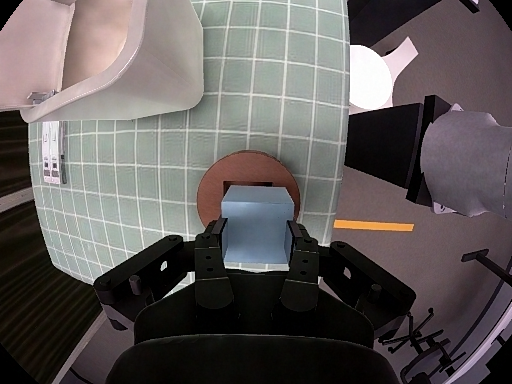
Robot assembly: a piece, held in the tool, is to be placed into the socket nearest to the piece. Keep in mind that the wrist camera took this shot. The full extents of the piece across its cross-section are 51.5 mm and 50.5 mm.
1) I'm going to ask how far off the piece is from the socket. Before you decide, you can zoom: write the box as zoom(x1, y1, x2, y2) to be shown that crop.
zoom(190, 150, 310, 270)
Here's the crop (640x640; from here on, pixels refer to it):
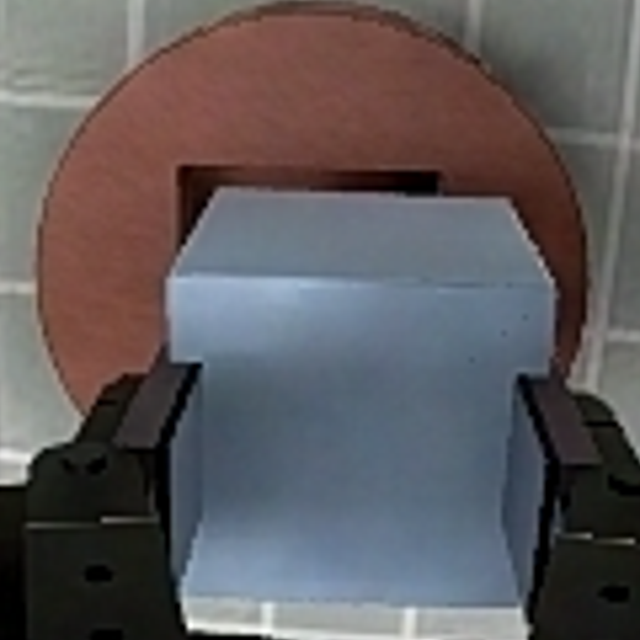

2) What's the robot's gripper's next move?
Move the piece 9.7 mm left and 5.8 mm away from the camera. Then slide it straight in.

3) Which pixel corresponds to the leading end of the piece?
[357, 328]

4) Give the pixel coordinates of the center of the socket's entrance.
[309, 294]

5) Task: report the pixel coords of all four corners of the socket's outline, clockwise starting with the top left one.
[177, 164], [447, 172], [433, 415], [181, 407]

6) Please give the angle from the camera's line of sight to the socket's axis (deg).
18.6

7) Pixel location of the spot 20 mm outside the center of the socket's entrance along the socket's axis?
[305, 327]

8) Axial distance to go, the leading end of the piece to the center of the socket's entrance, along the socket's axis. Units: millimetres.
Hard to tell at this size: roughly 25 to 49 mm. A closer look would help.

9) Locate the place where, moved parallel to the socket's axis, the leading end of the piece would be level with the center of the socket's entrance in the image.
[357, 271]
